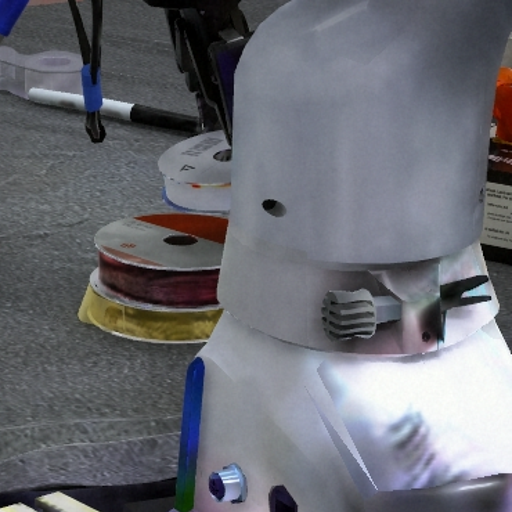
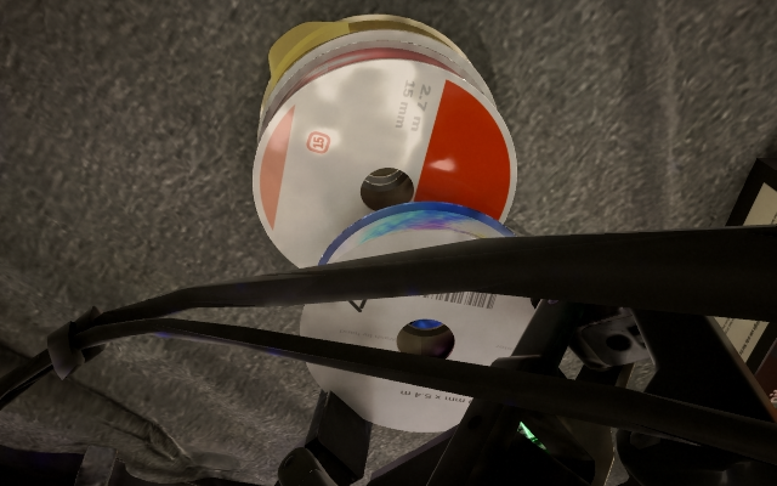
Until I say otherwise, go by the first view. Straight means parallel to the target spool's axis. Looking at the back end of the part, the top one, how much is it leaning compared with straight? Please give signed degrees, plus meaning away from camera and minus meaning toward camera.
-4°

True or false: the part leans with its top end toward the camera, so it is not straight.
True

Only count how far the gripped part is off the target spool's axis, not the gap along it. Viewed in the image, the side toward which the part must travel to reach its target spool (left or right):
Left

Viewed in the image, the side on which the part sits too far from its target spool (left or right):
Right

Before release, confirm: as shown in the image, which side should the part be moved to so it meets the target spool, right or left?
Left

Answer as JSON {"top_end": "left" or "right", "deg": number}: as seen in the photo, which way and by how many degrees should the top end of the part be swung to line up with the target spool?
{"top_end": "right", "deg": 9}

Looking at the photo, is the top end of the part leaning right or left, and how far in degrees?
Left, 9°

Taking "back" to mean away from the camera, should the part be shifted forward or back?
back
